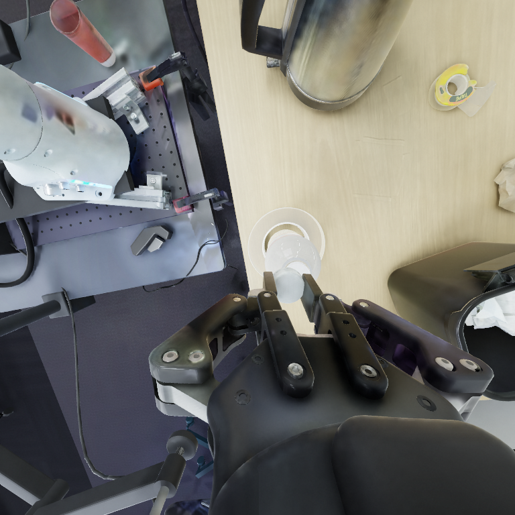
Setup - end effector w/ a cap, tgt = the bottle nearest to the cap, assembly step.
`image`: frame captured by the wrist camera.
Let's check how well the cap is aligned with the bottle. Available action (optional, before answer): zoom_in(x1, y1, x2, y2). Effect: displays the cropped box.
zoom_in(230, 220, 330, 320)
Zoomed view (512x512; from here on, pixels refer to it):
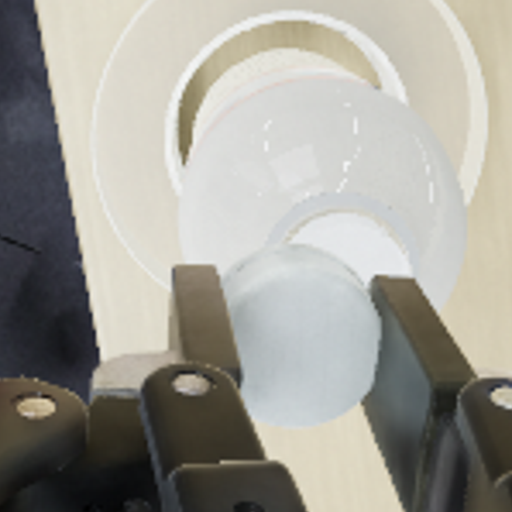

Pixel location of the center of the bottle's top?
[347, 285]

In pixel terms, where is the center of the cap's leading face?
[288, 323]

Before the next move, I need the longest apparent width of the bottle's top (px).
128 px

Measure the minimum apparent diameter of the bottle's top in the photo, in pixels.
121 px

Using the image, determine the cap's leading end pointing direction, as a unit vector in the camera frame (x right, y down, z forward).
[-0.01, -0.27, 0.96]

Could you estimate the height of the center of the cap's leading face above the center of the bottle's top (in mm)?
12.9 mm

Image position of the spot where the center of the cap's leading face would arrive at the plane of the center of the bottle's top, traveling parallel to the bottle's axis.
[283, 301]

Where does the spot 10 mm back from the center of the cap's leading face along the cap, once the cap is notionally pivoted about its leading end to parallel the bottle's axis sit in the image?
[292, 343]

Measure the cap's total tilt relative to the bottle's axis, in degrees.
7 deg

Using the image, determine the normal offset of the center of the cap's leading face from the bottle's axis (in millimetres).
11.4 mm
